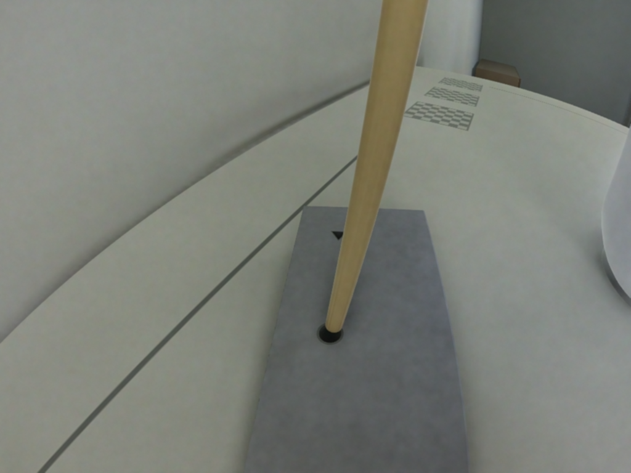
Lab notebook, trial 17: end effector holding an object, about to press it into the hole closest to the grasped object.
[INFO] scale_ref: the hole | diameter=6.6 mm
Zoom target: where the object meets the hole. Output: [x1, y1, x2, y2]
[280, 260, 390, 370]
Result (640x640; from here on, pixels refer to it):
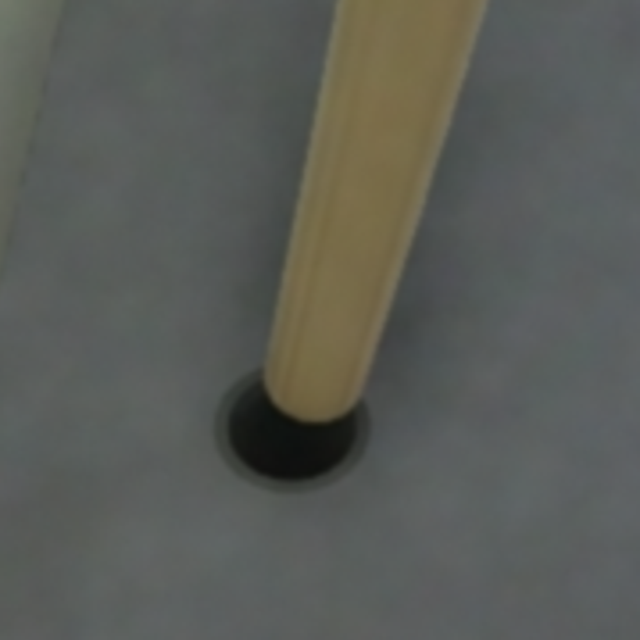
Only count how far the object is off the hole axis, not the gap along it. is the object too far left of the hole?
no
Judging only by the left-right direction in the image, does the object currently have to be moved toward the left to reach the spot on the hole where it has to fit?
Yes
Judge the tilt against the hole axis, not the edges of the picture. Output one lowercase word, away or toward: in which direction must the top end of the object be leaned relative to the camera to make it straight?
away
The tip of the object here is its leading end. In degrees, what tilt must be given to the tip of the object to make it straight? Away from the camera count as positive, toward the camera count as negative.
-8°
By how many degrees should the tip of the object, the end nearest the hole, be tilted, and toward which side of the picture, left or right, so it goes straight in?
6° to the right
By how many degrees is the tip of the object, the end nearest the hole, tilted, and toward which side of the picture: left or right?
6° to the left
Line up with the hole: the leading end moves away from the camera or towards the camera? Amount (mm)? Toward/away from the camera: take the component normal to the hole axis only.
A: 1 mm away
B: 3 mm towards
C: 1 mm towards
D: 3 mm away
C
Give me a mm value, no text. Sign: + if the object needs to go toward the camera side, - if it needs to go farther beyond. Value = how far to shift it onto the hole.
1
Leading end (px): x=312, y=382
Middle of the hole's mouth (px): x=292, y=426
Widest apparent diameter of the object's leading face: 100 px
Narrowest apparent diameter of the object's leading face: 88 px
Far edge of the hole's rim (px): x=292, y=373
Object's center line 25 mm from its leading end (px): x=385, y=106
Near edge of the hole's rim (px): x=292, y=481
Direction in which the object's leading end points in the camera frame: [-0.07, 0.66, 0.74]
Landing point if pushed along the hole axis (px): x=312, y=405
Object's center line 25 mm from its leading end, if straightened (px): x=312, y=35
